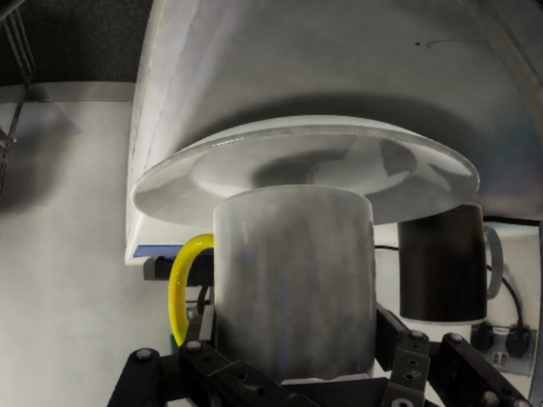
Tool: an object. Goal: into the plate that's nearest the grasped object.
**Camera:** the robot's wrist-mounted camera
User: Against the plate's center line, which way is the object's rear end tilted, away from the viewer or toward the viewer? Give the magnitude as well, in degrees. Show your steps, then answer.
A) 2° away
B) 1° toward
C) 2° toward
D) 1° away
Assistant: If it were straight, the object would be seen about 78° from end-on
It's seen about 76° from end-on
Its rear end leans 78 - 76 = 2° toward the viewer, so its leading end points away from the viewer
Answer: C
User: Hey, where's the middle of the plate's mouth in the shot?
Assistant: [306, 206]
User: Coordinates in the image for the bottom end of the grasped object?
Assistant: [292, 208]
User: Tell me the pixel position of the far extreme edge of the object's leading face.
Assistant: [294, 223]
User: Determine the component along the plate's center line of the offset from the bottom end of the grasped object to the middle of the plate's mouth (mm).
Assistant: 3.8
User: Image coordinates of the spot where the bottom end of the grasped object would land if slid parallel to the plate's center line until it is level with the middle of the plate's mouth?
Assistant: [292, 201]
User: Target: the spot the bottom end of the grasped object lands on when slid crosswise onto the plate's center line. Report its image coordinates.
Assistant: [306, 213]
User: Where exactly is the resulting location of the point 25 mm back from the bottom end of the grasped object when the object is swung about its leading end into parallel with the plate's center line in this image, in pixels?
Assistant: [294, 256]
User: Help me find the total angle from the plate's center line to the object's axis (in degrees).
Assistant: 2
